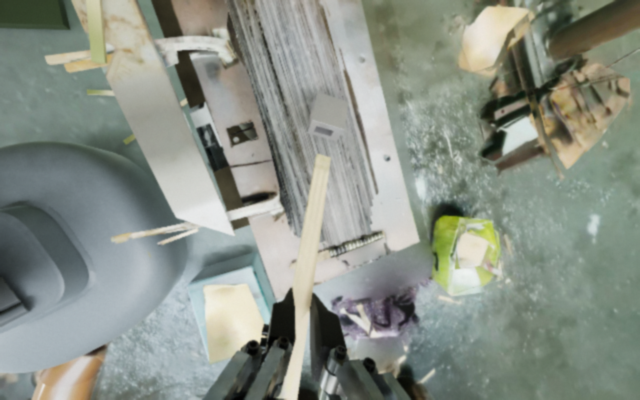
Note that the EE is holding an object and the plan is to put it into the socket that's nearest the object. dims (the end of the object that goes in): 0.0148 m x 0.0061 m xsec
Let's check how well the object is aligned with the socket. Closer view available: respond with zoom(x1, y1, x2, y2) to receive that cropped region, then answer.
zoom(250, 110, 370, 230)
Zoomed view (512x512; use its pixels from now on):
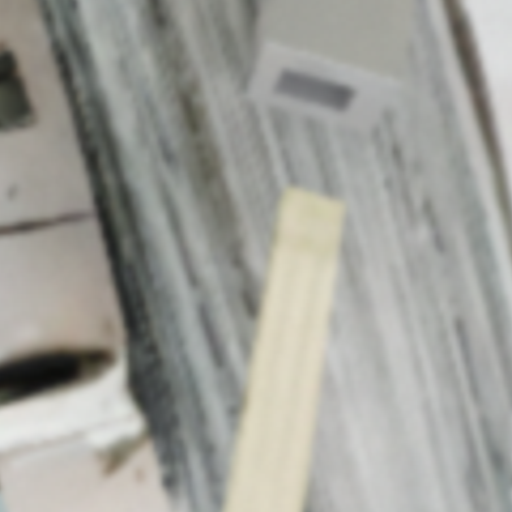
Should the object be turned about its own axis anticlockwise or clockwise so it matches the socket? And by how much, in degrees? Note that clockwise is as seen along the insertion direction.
Clockwise, 2°
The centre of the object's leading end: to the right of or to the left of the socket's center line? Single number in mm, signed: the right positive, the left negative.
3.7
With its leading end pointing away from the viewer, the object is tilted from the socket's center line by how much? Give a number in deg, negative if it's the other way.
12
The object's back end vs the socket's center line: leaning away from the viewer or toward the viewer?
Toward
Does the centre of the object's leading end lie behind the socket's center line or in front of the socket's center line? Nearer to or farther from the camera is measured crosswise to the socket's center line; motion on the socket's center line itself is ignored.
Behind
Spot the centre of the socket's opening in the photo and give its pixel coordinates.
[314, 90]
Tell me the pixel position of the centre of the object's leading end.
[311, 201]
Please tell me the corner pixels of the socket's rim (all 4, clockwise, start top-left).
[282, 67], [357, 89], [345, 112], [272, 91]
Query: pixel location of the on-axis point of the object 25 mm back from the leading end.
[297, 286]
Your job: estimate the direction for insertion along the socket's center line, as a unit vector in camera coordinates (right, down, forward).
[0.15, -0.93, 0.32]
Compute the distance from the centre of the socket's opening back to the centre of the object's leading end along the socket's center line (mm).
26.7 mm
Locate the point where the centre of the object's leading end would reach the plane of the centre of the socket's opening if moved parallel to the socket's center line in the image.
[327, 106]
